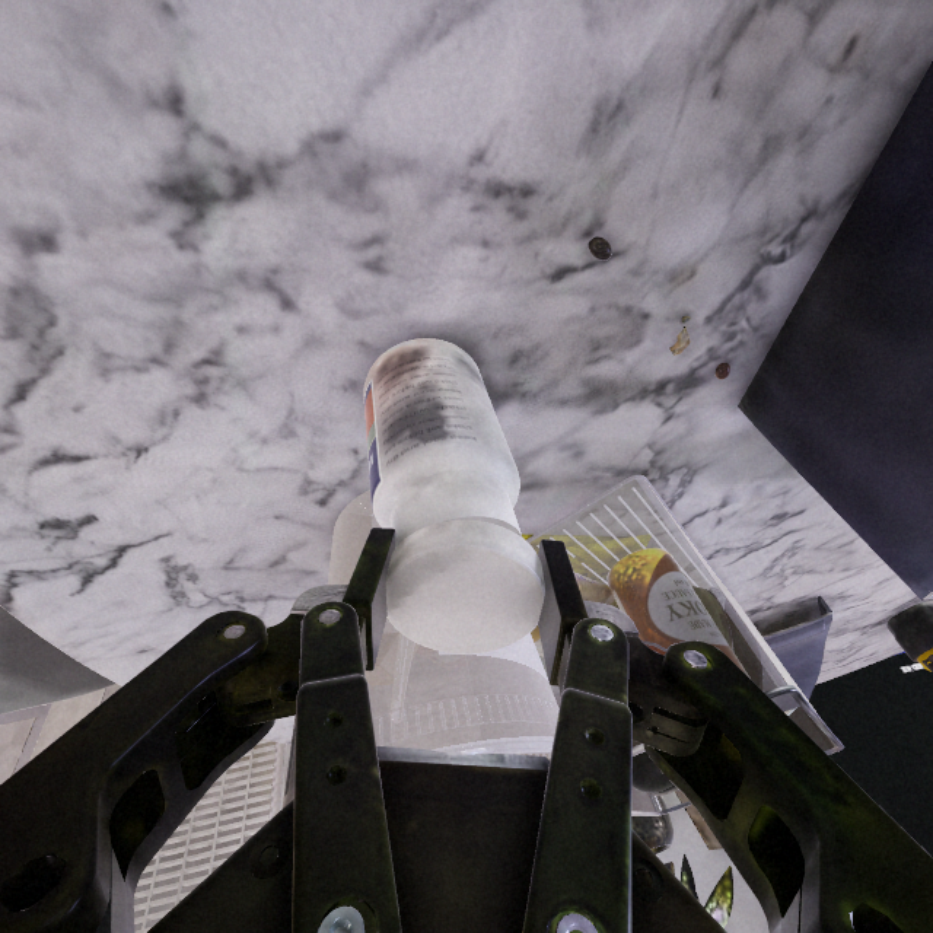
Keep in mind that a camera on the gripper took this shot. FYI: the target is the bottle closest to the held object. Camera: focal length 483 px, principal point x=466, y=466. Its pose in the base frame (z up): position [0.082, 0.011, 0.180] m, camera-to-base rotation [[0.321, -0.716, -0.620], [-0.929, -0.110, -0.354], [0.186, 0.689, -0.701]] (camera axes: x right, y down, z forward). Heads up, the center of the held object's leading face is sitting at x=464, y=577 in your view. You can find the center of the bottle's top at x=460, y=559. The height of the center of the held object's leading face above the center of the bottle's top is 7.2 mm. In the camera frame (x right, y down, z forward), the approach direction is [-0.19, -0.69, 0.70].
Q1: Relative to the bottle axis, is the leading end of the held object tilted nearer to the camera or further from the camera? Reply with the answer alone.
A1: Further

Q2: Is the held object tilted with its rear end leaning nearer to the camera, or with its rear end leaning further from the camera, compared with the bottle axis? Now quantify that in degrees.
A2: Nearer, 11 deg

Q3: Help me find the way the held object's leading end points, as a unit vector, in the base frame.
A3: [-0.10, -0.24, -0.96]

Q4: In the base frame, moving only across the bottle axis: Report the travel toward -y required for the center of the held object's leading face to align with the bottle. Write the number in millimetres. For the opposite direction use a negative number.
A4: 0.2

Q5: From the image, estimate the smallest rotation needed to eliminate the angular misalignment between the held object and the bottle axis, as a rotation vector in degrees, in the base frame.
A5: [14, -6, 0]

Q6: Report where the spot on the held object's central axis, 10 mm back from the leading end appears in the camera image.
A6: x=464, y=604

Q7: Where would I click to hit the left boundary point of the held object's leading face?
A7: x=389, y=584

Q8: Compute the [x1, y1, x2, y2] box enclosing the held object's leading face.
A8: [387, 519, 542, 626]

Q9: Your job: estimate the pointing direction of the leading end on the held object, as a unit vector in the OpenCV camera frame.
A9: [0.02, -0.57, 0.82]

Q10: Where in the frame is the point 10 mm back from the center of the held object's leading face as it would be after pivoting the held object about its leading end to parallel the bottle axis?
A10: x=471, y=607

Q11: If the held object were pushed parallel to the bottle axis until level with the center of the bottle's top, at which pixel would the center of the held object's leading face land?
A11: x=460, y=558
